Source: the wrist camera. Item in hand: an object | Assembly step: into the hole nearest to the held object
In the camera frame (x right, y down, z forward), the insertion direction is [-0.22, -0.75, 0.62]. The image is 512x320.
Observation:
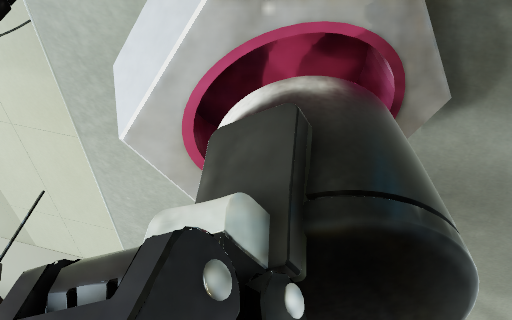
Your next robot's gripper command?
Tilt the object's rear end 7° right and 9° farther from the camera, pivoting on its leading end. Move the object 1.0 mm right and 3.5 mm closer to the camera. Then guide it straight in.
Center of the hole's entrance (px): (295,118)
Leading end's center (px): (303,149)
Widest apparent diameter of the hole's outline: 209 px
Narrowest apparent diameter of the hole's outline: 139 px
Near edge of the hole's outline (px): (267,43)
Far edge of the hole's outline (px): (316,174)
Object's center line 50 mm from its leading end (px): (333,313)
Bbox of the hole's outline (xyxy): [193, 33, 394, 183]
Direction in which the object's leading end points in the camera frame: [-0.06, -0.70, 0.72]
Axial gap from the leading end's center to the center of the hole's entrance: 8.6 mm
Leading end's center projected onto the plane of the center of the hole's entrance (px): (295,127)
